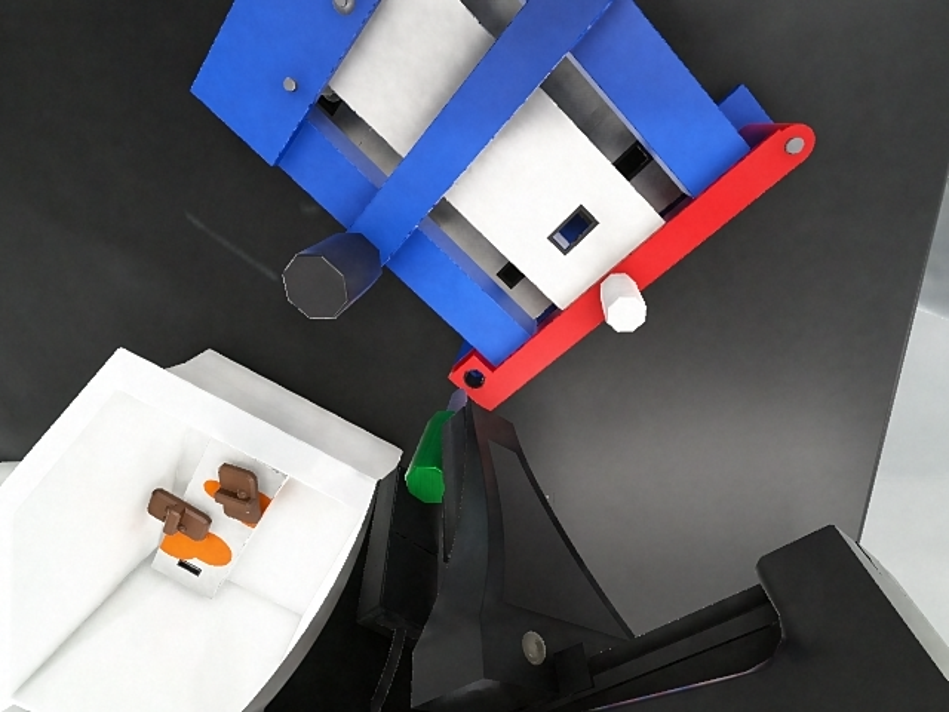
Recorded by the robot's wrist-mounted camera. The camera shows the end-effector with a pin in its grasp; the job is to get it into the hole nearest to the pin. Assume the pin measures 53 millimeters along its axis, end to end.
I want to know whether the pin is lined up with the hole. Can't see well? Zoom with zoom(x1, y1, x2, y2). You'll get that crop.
zoom(370, 320, 520, 470)
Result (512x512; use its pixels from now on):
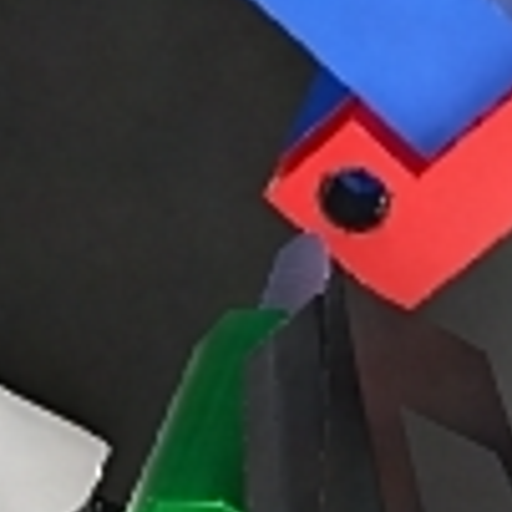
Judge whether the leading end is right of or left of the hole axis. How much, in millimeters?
left, 3.0 mm
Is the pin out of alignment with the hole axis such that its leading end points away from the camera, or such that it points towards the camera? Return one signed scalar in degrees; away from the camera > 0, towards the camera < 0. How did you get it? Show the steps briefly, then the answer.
Leading end at [312, 240]
30 mm back along its center line: [257, 401]
If it were straight, that would be at [254, 399]
The difference has a component of 0.8 px away from the camera
At about 8.29 px/mm, that's 0.8 / 8.29 = 0.1 mm
Its rear end leans asin(0.1 / 30) = 0° that way
Answer: 0
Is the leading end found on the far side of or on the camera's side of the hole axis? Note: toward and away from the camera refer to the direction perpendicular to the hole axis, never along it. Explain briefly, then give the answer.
Leading end at [312, 240], hole at [353, 200]
Gap along the axis ≈ 19.5 mm
Pushed straight in, it lands at [341, 160]
Its miss has a component of 34.1 px towards the camera
Scale that way ≈ 6.99 px/mm
Offset = 34.1 / 6.99 = 4.9 mm
Answer: camera's side
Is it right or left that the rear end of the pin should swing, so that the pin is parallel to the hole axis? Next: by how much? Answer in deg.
left, 1°
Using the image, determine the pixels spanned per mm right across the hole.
8.0
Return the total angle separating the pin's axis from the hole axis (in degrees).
1°
